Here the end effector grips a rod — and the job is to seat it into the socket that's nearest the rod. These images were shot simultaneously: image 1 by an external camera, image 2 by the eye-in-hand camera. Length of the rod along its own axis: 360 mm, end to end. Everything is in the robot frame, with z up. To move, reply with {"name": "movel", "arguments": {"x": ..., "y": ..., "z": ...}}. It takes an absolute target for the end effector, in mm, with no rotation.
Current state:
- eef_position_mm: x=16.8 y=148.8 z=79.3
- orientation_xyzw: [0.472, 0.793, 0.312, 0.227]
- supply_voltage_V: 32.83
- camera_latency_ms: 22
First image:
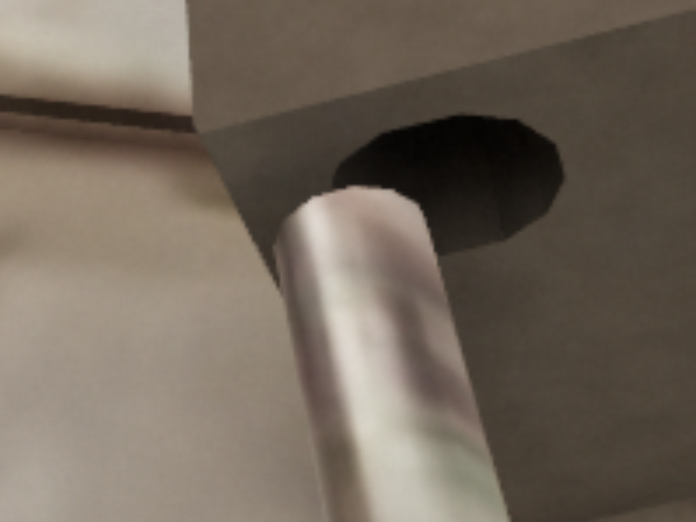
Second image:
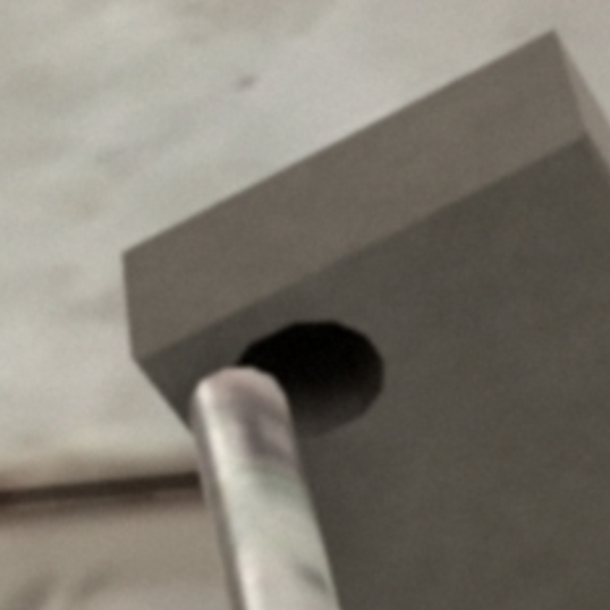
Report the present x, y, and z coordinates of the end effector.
x=16.8 y=148.8 z=79.3
